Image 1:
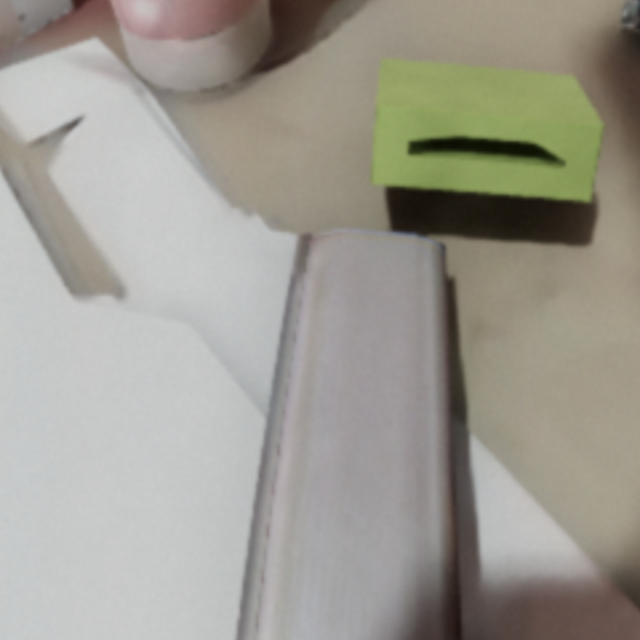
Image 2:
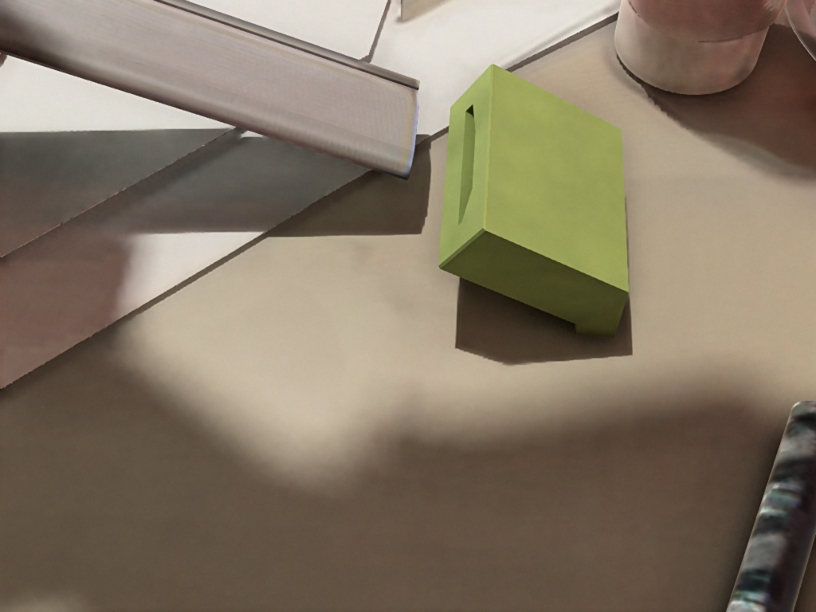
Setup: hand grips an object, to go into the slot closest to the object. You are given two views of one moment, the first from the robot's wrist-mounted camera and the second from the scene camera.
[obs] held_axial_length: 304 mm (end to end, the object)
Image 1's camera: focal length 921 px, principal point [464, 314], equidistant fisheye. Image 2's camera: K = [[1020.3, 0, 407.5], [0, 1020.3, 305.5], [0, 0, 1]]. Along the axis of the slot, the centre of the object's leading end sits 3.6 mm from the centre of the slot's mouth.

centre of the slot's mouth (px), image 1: [488, 150]
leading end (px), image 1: [372, 237]
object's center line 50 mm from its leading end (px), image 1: [360, 409]
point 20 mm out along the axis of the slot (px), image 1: [497, 187]
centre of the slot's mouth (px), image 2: [468, 160]
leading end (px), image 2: [415, 127]
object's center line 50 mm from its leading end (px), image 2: [215, 61]
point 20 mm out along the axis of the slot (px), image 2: [389, 124]
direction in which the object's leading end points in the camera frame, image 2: [0.93, 0.26, 0.27]
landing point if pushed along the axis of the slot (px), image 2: [427, 133]
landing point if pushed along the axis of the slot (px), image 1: [372, 229]
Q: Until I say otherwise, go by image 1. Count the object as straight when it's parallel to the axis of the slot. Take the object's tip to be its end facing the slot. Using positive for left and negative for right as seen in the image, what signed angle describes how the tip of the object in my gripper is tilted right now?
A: -2°
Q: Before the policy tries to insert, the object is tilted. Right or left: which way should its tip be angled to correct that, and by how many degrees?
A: Left, 2 degrees
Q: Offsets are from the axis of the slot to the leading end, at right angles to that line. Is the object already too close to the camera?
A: No
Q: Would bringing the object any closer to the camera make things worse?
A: No
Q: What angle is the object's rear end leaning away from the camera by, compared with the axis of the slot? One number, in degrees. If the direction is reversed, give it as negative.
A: 9
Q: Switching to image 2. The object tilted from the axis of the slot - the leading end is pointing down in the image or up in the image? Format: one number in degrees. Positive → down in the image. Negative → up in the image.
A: -6
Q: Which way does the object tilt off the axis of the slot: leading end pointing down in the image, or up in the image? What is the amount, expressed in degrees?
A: up, 6°
